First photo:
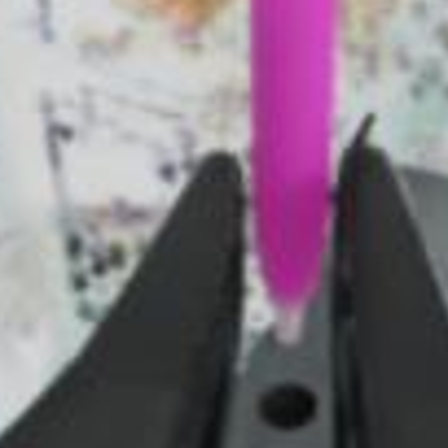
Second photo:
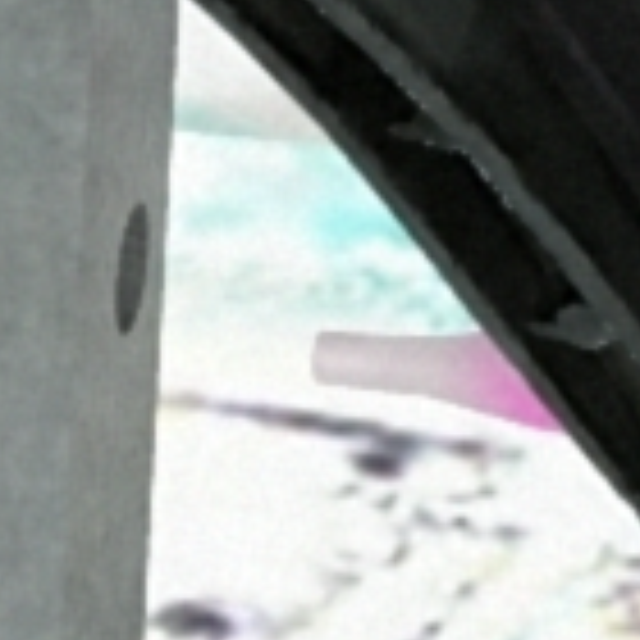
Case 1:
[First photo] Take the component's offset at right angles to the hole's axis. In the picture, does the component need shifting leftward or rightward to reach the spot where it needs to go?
It needs shifting leftward.
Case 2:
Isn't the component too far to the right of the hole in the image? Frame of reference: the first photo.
Yes
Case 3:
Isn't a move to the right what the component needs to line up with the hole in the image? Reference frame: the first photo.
No
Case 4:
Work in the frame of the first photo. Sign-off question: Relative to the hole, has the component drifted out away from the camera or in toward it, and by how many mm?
Out away from the camera, 4 mm
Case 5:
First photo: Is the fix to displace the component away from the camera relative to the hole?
No
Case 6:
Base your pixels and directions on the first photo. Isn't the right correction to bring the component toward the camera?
Yes
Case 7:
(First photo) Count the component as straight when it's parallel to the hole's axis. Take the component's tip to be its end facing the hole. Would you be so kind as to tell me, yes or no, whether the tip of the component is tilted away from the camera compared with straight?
Yes
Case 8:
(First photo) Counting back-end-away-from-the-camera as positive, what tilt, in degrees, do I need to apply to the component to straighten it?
6.5 degrees
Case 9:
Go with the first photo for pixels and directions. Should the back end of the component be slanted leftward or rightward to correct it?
It should be slanted leftward.
